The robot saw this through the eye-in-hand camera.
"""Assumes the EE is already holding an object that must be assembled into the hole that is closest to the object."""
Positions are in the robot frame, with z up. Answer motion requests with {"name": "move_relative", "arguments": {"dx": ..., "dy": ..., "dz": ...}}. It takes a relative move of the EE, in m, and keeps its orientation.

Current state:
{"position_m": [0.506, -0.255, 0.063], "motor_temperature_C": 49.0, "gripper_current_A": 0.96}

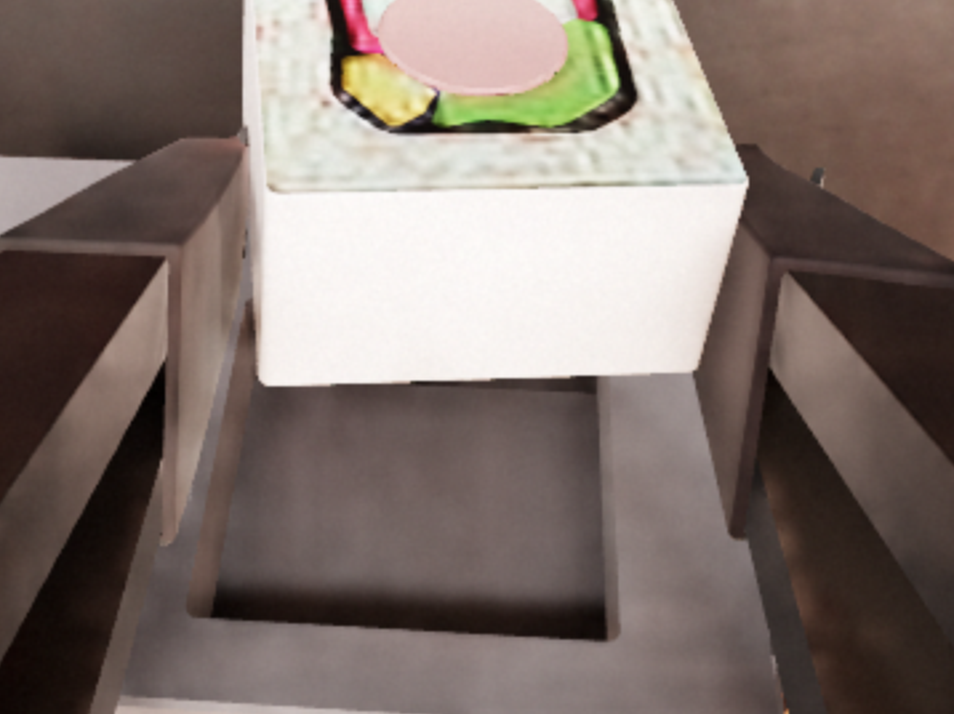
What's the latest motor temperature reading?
49.0 C
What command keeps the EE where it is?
{"name": "move_relative", "arguments": {"dx": 0.000, "dy": 0.000, "dz": 0.000}}
